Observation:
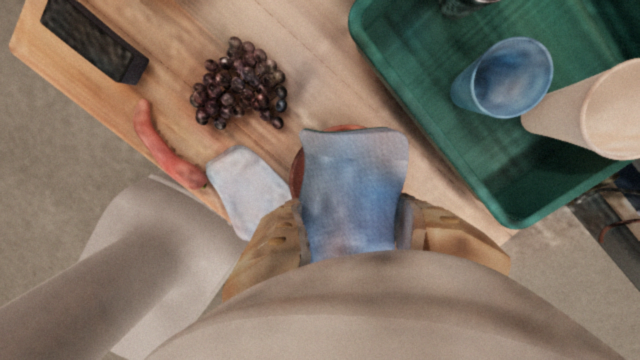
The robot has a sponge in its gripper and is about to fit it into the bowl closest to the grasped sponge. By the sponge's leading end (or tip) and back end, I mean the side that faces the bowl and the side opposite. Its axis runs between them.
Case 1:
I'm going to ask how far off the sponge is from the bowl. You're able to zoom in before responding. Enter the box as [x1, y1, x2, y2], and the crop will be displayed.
[200, 0, 460, 260]
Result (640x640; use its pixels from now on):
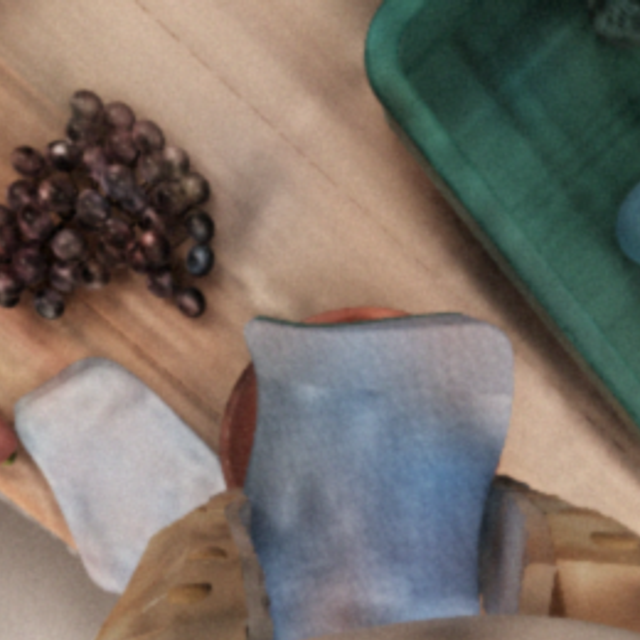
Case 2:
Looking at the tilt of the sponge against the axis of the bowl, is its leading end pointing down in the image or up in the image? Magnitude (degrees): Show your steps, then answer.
Leading end at (364, 502)
30 mm back along its center line: (367, 546)
If it were straight, that would be at (368, 540)
The difference has a component of 5.9 px down in the image
At about 3.46 px/mm, that's 5.9 / 3.46 = 1.7 mm
Its back end leans asin(1.7 / 30) = 3° that way, so its leading end points up in the image
Answer: up, 3°
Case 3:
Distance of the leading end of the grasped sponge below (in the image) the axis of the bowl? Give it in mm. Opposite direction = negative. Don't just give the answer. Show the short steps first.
Leading end at (364, 502), bowl at (357, 450)
Gap along the axis ≈ 124.3 mm
Pushed straight in, it lands at (356, 423)
Its miss has a component of 27.1 px up in the image
Scale that way ≈ 1.83 px/mm
Offset = 27.1 / 1.83 = 14.8 mm
Answer: -14.8
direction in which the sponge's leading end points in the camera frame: [0.09, -0.29, 0.95]
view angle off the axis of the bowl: 15°
